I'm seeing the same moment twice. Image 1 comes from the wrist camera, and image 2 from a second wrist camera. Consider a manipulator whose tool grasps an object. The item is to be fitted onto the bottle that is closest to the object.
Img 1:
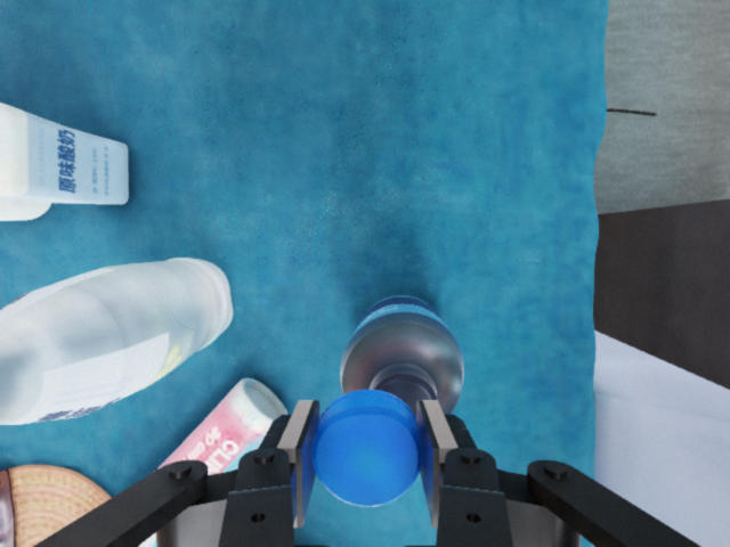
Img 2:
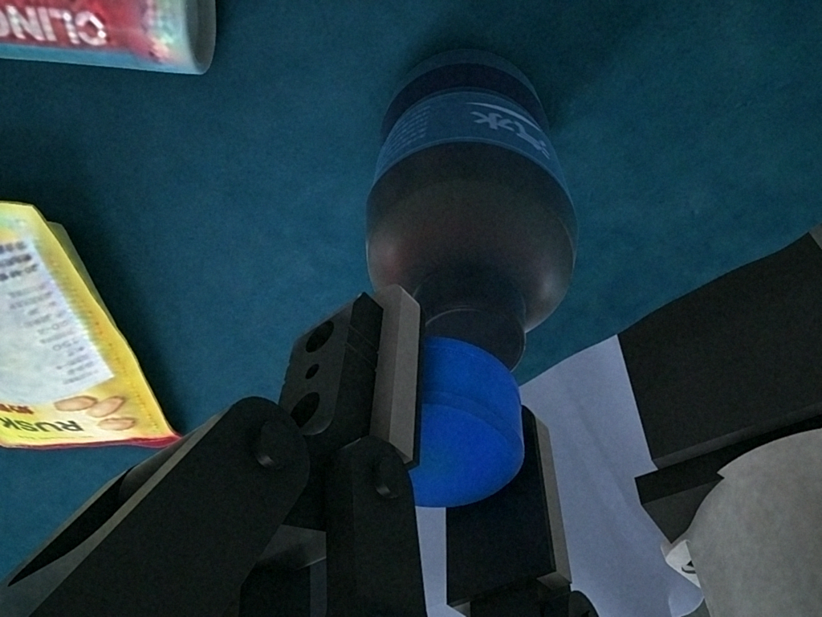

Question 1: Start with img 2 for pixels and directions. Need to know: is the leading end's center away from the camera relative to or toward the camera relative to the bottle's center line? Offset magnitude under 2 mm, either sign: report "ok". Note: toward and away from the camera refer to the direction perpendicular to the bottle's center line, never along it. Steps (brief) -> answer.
Img 2: leading end at (434, 398), bottle at (466, 349)
Img 1: leading end at (367, 435), bottle at (403, 409)
Let g be the gap along the axis, d the offset away from img 2's camera, and s the offset to the right in img 2
s ≈ -6.8 mm
In img 2 it looks 9.5 mm out along the axis: 0.66 g + 0.75 d + 0.02 s = 9.5
In img 1 it looks -12.8 mm across the axis (right is positive): 0.73 d + 0.68 s = -12.8
Solving: g = 27.3 mm, d = -11.2 mm
=> Toward
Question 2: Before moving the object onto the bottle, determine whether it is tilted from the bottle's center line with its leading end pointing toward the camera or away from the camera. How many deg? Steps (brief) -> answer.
If it were straight, the object would be seen about 46° from end-on
It's seen about 49° from end-on
Its tail end leans 49 - 46 = 3° away from the camera, so its leading end points toward the camera
=> Toward, 3°
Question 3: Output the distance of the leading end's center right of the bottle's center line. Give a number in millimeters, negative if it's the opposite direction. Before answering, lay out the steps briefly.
Leading end at (434, 398), bottle at (466, 349)
Gap along the axis ≈ 27.2 mm
Pushed straight on, it lands at (438, 311)
Its miss has a component of 29.2 px left
Scale that way ≈ 4.32 px/mm
Offset = 29.2 / 4.32 = 6.8 mm
=> -6.8
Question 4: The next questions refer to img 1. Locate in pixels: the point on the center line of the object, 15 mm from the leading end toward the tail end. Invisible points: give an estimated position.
(368, 458)
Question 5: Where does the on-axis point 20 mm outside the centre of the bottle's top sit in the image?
(405, 431)
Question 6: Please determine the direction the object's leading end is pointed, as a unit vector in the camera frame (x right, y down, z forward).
[0.00, -0.09, 1.00]
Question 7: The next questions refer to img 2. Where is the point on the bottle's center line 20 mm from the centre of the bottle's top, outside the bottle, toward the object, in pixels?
(467, 411)
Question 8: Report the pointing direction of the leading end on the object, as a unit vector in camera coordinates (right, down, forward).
[0.03, -0.66, 0.75]
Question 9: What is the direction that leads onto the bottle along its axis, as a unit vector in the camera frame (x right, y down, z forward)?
[0.06, -0.62, 0.78]
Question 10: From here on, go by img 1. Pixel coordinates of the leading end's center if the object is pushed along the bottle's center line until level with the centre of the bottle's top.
(371, 404)
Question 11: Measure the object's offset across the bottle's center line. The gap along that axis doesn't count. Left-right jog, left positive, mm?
-13.0 mm
